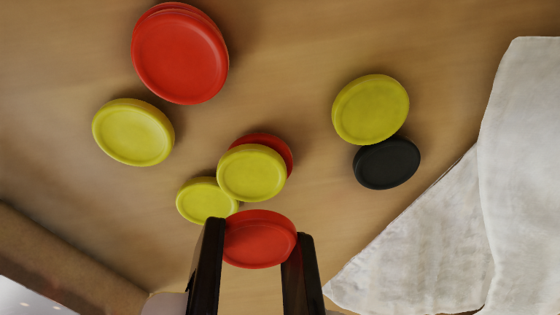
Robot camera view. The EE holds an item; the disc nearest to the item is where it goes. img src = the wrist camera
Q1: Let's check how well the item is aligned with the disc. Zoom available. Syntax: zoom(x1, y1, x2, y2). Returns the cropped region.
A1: zoom(160, 130, 340, 310)
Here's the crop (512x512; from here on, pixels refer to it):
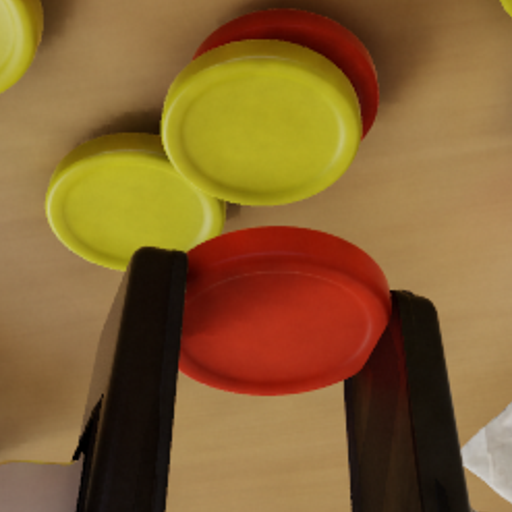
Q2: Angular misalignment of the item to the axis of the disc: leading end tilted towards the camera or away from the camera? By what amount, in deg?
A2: Towards, 1 deg
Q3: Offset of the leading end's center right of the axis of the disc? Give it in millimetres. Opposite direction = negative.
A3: 2.0
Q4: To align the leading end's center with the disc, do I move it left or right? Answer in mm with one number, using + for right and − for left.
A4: -2.0
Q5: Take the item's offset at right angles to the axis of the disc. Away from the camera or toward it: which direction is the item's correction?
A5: Toward the camera.
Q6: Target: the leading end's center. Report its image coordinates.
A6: (274, 298)
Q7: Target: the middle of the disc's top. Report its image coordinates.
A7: (262, 139)
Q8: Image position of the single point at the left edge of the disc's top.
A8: (159, 138)
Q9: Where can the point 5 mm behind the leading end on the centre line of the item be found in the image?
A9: (274, 330)
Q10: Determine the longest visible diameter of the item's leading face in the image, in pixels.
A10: 233 px
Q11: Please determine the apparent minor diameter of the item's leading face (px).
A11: 141 px
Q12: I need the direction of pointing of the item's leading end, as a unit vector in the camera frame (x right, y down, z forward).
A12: [-0.07, -0.63, 0.77]
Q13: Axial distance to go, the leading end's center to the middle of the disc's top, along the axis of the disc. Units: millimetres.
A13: 26.7 mm
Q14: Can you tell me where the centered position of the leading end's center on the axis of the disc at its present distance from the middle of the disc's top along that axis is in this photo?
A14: (259, 273)
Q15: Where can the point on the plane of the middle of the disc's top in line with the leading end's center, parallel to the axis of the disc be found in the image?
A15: (274, 164)
